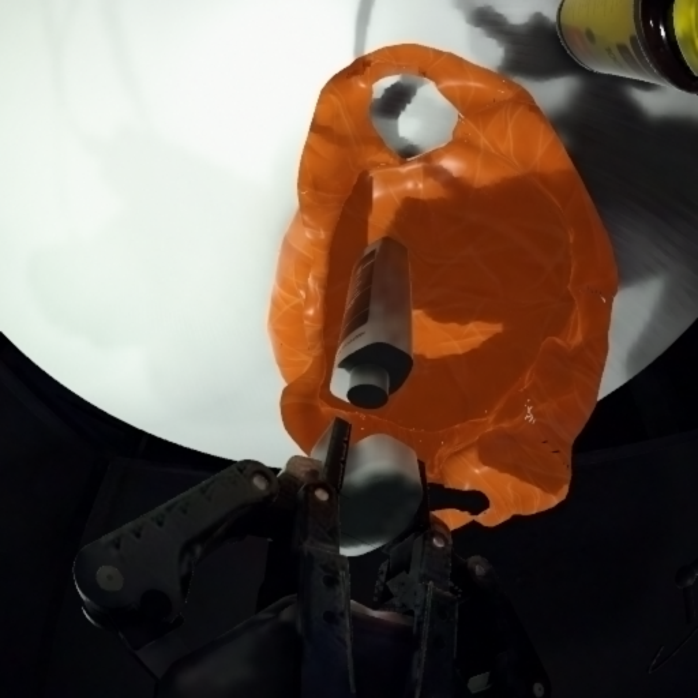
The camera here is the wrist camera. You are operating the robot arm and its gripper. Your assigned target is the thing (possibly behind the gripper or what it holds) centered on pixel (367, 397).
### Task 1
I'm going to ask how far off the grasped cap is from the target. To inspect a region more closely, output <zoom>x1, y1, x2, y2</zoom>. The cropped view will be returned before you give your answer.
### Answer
<zoom>210, 300, 480, 570</zoom>
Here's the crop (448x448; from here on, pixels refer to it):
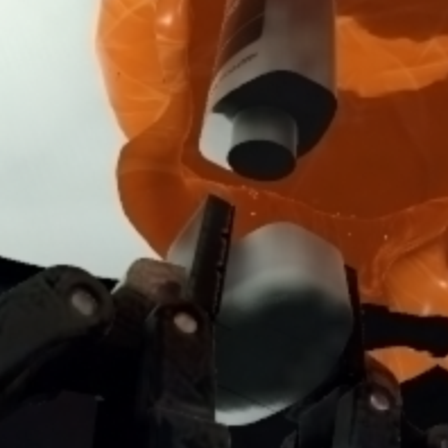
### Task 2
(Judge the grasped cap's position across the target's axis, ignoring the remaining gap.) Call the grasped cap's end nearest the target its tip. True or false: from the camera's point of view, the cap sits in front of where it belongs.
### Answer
False
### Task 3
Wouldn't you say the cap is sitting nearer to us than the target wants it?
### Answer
No
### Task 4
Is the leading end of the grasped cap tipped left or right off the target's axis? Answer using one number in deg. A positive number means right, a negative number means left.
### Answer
-2.8
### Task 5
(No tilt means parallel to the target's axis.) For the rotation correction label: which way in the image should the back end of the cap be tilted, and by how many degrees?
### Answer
Left, 2.8°
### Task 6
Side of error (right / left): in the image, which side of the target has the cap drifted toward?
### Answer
Right
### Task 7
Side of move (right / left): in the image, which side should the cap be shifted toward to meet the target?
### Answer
Left
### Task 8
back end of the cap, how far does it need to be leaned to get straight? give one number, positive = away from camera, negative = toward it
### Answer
+26.2°
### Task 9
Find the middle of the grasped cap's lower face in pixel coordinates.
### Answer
(257, 300)
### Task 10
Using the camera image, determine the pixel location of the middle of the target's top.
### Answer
(261, 162)
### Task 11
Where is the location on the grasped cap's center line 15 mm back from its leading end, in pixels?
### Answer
(257, 345)
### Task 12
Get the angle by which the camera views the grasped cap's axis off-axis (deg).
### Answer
40.0
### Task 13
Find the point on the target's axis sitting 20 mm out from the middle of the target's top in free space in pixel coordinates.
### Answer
(254, 227)
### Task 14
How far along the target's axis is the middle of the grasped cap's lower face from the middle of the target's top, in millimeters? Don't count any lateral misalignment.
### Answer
36.8 mm
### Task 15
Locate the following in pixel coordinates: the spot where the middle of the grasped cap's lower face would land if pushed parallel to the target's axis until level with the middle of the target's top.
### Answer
(269, 174)
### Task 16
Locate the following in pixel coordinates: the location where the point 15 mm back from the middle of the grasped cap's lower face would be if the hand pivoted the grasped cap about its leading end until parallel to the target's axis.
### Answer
(251, 360)
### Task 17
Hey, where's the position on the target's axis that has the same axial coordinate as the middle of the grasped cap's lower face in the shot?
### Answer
(247, 290)
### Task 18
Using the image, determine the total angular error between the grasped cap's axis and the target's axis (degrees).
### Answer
26.3
